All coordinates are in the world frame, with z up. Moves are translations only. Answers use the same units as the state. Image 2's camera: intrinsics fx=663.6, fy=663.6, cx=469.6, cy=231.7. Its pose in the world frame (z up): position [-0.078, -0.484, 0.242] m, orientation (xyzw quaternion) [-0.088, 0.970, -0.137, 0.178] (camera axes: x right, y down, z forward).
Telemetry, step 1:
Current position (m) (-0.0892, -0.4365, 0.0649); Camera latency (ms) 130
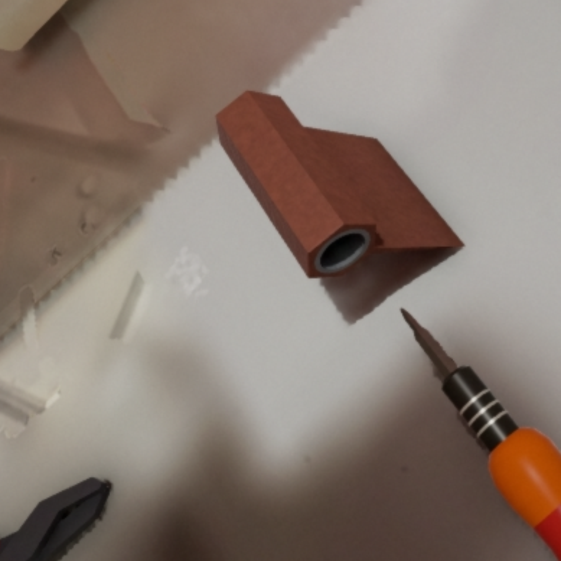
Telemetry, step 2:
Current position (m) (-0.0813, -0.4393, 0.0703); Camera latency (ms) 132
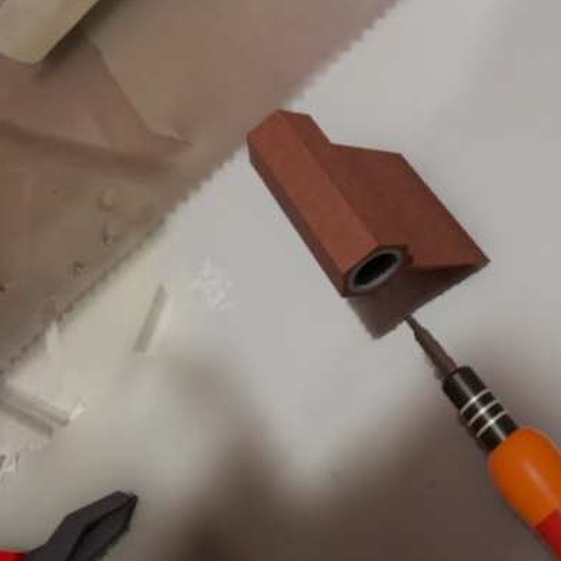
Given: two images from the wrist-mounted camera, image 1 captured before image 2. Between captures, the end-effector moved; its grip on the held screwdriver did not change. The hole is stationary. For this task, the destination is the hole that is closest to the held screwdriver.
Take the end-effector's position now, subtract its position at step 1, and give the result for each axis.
(0.0079, -0.0028, 0.0054)
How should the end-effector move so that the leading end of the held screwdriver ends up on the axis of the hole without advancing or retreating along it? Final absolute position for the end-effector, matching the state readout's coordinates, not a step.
(-0.0816, -0.4396, 0.0706)
